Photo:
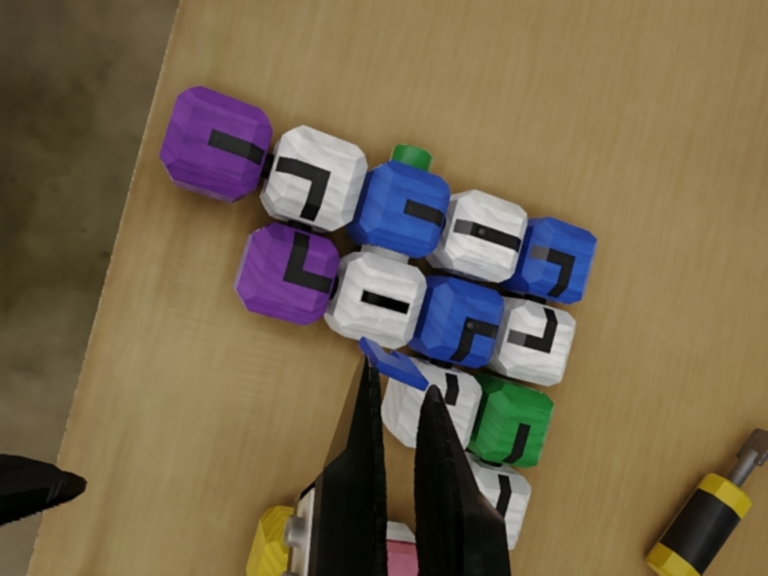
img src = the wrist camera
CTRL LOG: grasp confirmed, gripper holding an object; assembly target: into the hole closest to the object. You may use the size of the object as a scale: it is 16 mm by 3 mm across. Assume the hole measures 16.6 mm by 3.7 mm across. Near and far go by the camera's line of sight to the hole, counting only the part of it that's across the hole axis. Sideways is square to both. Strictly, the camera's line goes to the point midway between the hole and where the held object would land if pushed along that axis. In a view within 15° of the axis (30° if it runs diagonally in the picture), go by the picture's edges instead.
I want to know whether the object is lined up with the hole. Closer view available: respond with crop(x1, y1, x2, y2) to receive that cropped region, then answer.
crop(280, 260, 420, 400)
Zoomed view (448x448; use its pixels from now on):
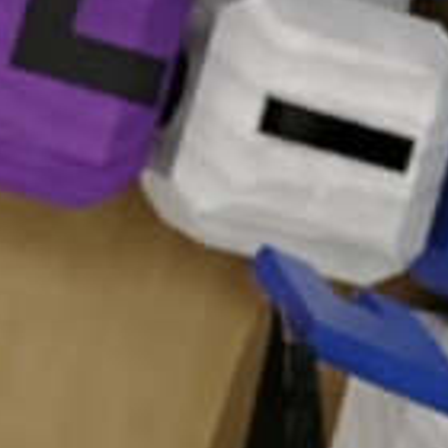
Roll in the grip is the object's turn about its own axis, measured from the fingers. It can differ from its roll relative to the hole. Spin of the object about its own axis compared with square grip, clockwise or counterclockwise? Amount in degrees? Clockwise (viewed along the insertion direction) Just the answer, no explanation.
clockwise, 8°
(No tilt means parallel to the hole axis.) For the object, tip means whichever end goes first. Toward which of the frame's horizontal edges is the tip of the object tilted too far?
Toward the top edge
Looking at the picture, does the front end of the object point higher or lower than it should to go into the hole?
higher
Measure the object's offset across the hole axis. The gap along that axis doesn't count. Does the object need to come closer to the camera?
No.
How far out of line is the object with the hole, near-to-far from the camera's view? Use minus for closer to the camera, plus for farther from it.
-2.1 mm
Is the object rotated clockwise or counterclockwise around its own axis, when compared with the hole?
clockwise
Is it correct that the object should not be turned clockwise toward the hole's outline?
Yes
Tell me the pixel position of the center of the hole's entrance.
(339, 136)
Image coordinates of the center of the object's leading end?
(322, 279)
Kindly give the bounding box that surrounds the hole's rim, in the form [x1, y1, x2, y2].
[261, 97, 417, 172]
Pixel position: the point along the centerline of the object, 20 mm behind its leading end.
(383, 363)
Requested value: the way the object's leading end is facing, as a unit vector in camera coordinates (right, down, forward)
[-0.26, -0.25, 0.93]
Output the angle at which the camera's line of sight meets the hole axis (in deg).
19°
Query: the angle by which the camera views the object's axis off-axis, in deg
25°
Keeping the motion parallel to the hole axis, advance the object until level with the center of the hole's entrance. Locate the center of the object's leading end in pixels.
(273, 253)
